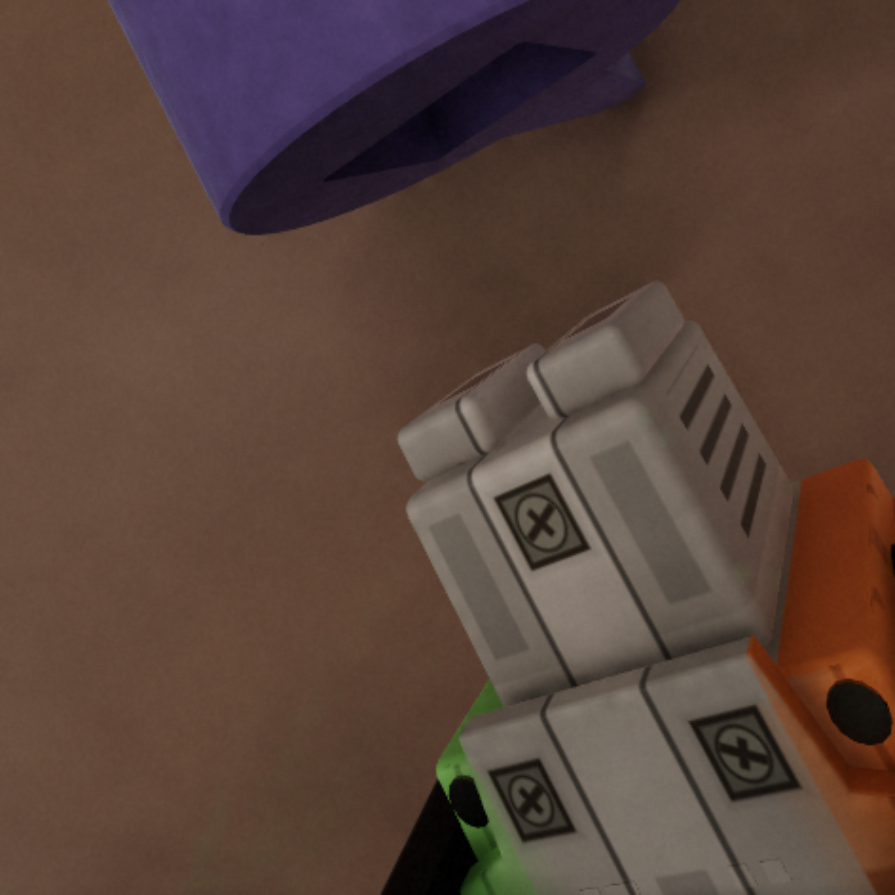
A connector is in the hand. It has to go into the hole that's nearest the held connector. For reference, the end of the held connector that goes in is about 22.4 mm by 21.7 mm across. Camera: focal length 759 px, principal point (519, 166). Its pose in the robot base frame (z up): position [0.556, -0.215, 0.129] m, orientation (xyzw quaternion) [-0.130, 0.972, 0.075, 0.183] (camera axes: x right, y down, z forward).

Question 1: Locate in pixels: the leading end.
(531, 352)

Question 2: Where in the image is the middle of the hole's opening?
(470, 112)

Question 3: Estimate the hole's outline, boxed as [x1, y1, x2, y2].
[318, 40, 599, 183]

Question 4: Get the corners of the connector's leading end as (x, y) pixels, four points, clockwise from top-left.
(389, 436), (475, 372), (662, 275), (611, 323)

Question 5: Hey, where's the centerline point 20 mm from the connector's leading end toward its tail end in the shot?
(649, 568)

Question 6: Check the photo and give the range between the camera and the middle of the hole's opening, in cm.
7.5 cm

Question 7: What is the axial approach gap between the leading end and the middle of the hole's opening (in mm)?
22.4

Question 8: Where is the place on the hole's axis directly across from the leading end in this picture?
(583, 313)

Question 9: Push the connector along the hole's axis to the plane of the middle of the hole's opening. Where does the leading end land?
(409, 129)

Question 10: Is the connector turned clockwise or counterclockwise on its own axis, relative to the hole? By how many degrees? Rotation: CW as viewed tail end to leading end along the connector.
1° counterclockwise

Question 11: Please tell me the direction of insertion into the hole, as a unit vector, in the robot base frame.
[0.72, -0.69, 0.00]

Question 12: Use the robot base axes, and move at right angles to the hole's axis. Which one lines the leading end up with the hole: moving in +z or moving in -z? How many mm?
8.4 mm -z

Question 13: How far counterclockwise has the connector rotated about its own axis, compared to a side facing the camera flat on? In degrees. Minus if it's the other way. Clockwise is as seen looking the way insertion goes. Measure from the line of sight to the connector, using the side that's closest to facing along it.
29

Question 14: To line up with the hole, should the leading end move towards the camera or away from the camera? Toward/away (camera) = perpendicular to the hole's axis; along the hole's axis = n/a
Away

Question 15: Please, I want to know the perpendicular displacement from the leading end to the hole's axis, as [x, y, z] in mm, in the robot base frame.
[-1.7, -1.8, -8.4]

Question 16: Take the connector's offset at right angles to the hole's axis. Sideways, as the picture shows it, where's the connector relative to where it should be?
Too far left
